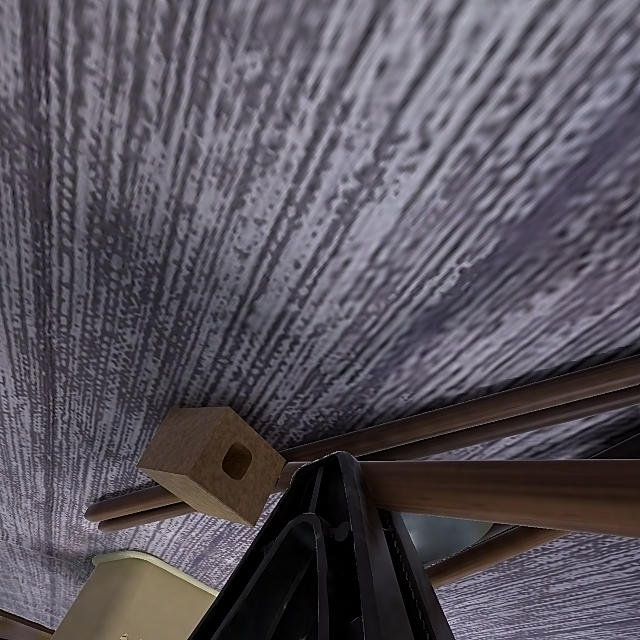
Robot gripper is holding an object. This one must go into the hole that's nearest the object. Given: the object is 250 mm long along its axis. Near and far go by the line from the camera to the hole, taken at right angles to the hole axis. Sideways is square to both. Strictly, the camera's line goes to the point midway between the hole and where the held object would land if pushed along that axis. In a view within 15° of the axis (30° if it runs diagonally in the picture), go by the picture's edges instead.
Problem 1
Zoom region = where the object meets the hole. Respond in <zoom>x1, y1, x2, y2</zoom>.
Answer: <zoom>170, 380, 310, 520</zoom>
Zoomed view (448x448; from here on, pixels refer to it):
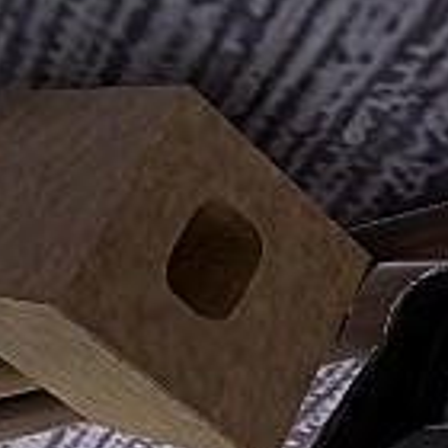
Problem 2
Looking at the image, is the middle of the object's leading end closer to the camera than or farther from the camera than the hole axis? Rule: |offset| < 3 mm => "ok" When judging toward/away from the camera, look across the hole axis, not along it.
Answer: ok
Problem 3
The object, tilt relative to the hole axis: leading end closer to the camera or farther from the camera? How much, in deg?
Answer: Farther, 9 degrees
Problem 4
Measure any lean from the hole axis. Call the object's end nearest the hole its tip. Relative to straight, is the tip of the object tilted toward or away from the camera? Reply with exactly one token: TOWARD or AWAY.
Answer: AWAY
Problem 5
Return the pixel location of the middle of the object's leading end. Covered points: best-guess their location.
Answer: [385, 322]
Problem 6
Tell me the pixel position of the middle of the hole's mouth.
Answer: [215, 259]
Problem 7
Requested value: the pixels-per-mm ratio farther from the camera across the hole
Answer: 9.6
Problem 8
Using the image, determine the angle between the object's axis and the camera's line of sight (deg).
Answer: 37 degrees
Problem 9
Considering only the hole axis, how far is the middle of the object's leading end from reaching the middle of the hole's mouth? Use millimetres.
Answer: 20.9 mm
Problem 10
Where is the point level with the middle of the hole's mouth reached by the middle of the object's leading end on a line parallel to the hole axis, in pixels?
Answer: [206, 297]
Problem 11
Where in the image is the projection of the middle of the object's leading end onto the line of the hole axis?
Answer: [394, 278]
